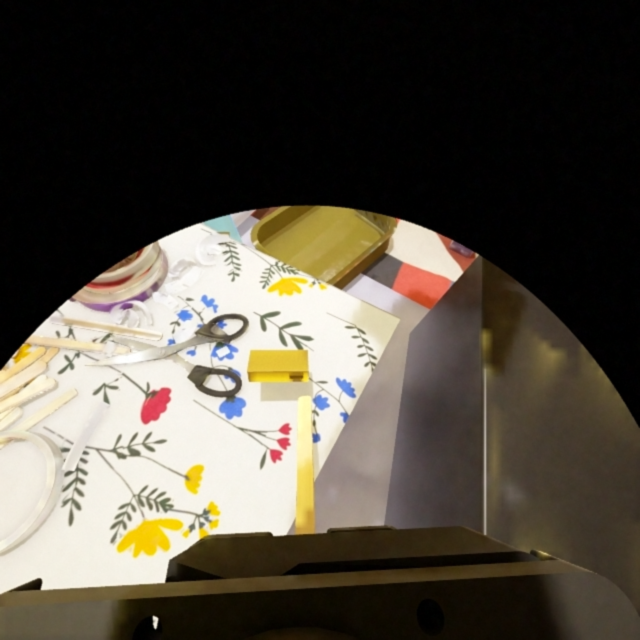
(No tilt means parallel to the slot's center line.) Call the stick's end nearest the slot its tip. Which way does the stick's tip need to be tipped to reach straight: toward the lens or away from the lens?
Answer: Toward the lens, by 8°.
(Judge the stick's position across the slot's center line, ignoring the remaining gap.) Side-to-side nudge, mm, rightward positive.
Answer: -6.0 mm
